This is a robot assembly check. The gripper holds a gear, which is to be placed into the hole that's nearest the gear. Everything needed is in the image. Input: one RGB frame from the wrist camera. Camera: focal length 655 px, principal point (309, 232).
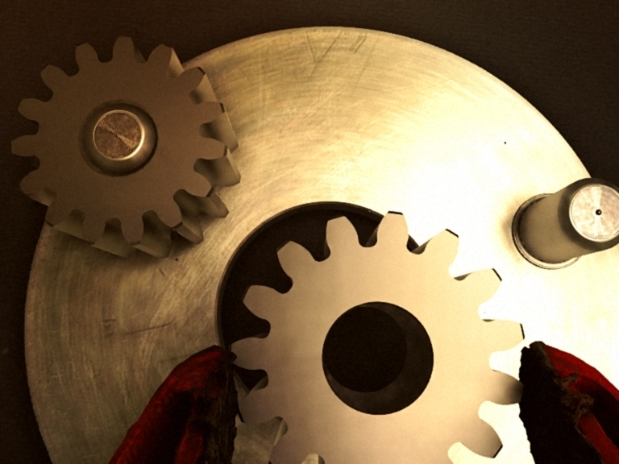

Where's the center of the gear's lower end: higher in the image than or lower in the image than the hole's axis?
Lower

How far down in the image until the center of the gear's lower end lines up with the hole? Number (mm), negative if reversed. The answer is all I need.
-6.7

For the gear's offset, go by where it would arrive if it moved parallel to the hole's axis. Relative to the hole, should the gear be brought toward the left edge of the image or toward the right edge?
It should be brought toward the left edge.

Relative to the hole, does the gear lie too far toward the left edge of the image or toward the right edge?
It lies too far toward the right edge.

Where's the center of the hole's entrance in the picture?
(329, 314)

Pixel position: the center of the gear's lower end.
(364, 349)

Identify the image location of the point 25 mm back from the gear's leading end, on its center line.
(377, 357)

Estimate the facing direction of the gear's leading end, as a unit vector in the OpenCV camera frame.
[0.01, 0.13, 0.99]

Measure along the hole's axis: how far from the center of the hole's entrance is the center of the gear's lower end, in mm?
Unclear when looking along the axis: roughly 22 to 38 mm. A look from the side would settle it.

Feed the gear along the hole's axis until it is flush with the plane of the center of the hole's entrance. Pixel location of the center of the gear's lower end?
(354, 344)

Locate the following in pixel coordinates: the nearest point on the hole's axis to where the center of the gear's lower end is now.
(333, 311)
